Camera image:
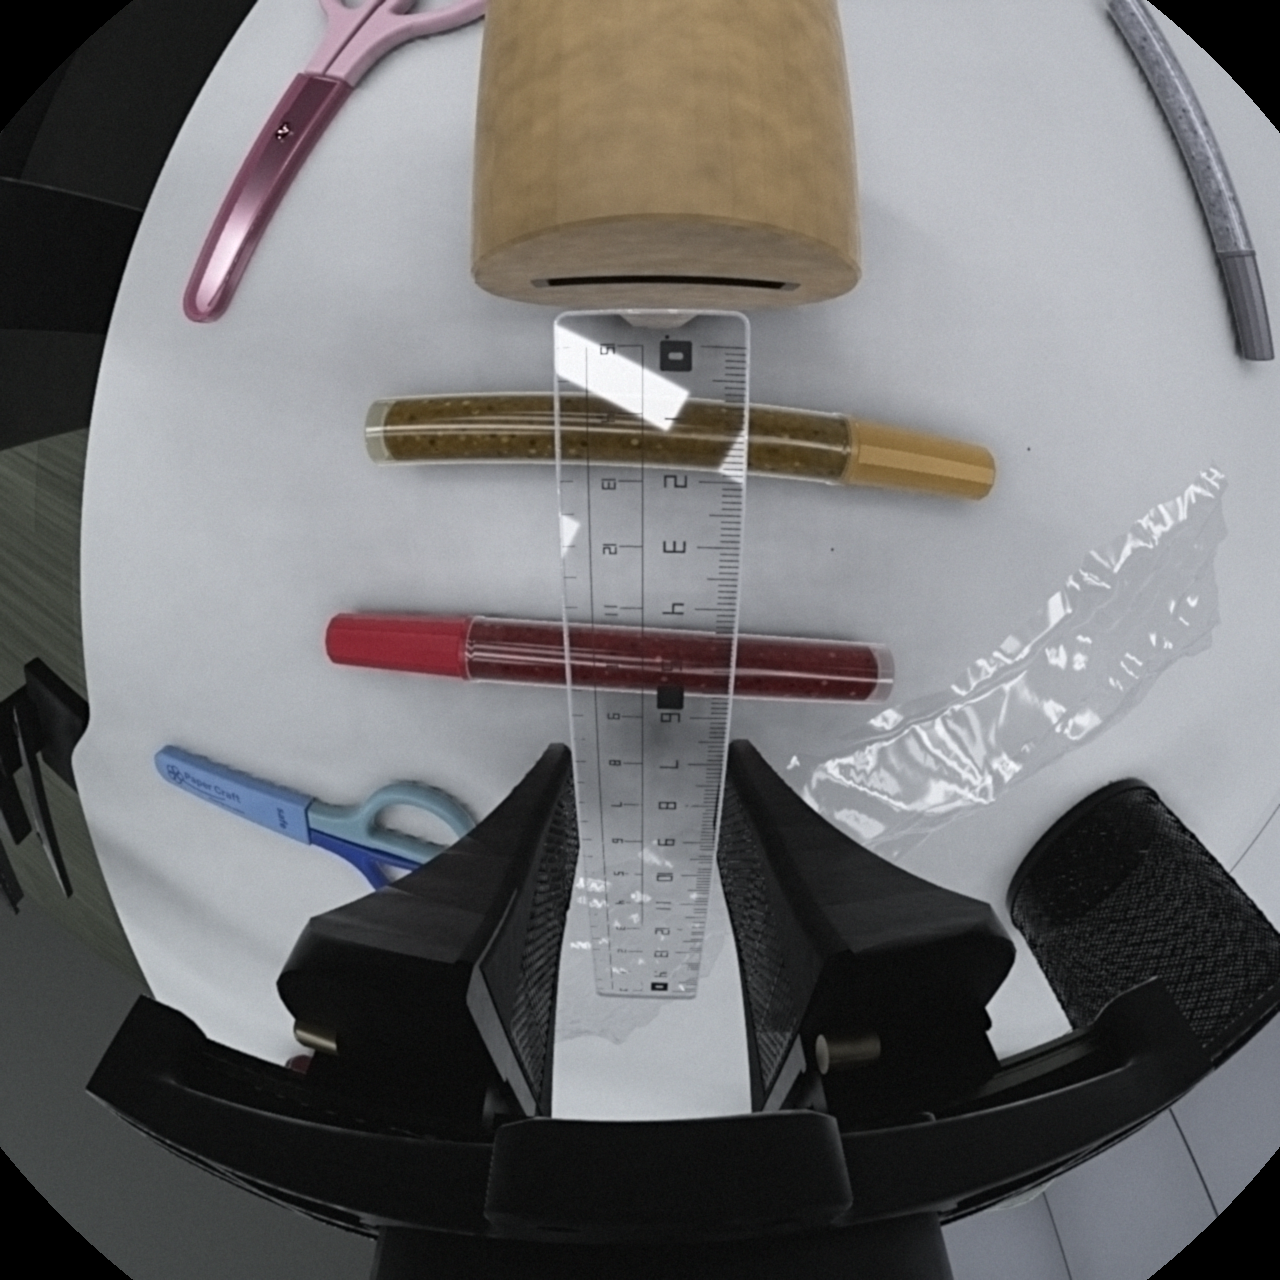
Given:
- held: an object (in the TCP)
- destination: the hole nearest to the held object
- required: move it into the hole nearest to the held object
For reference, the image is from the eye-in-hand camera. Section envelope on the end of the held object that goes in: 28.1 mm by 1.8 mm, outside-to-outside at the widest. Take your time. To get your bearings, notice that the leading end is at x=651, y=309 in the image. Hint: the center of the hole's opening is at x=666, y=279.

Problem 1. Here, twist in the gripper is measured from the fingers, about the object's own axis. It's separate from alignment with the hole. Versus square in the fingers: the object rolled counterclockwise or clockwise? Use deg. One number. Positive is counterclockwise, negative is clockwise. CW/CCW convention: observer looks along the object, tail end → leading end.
3
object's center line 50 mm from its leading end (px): x=650, y=632
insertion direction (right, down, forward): [0.00, -0.92, -0.39]
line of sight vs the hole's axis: 76 degrees

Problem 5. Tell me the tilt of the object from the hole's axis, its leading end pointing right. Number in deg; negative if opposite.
0
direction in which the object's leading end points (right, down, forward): [0.00, -0.91, -0.41]

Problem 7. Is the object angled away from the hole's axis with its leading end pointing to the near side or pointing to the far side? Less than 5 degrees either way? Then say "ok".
ok

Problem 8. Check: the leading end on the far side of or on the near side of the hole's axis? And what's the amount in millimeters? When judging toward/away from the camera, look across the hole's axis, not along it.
far side, 7.1 mm

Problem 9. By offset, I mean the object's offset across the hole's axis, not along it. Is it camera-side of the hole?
No.
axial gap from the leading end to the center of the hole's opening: 2.9 mm

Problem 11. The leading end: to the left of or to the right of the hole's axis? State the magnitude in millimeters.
left, 2.1 mm

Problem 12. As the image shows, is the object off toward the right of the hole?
No
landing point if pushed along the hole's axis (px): x=651, y=290
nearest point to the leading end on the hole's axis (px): x=666, y=300
